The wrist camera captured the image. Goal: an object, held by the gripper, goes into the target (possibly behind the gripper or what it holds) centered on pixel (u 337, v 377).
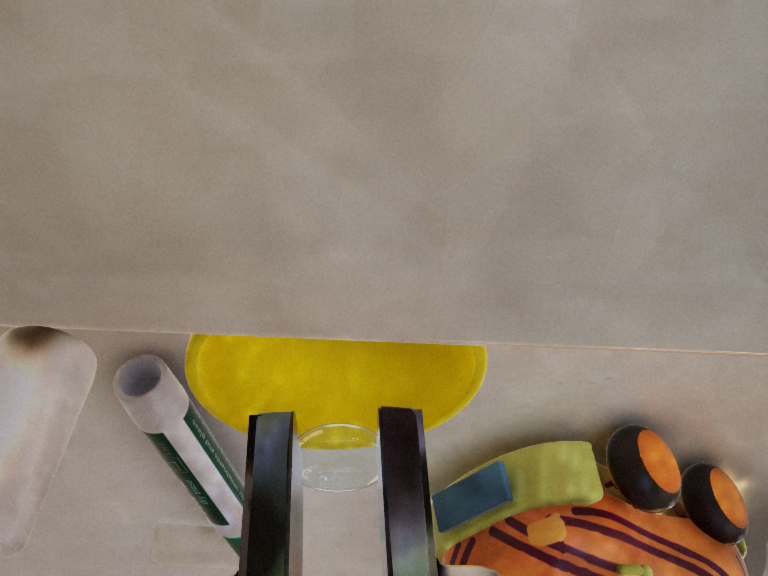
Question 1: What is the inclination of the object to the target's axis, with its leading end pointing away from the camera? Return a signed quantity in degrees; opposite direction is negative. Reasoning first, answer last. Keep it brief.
If it were straight, the object would be seen about 60° from end-on
It's seen about 59° from end-on
Its tail end leans 60 - 59 = 1° closer to the camera, so its leading end points farther from the camera
Final answer: 1
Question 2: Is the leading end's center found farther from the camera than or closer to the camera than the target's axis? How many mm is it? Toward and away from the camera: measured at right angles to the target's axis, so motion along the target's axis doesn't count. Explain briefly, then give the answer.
Leading end at (338, 436), target at (337, 377)
Gap along the axis ≈ 17.3 mm
Pushed straight in, it lands at (337, 355)
Its miss has a component of 22.2 px closer to the camera
Scale that way ≈ 2.94 px/mm
Offset = 22.2 / 2.94 = 7.6 mm
Final answer: closer, 7.6 mm
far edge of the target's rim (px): (338, 446)
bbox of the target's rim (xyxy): [198, 290, 474, 445]
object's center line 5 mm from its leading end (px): (339, 461)
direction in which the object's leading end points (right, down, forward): [-0.05, -0.76, 0.65]
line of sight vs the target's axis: 56°
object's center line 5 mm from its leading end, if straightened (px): (339, 461)
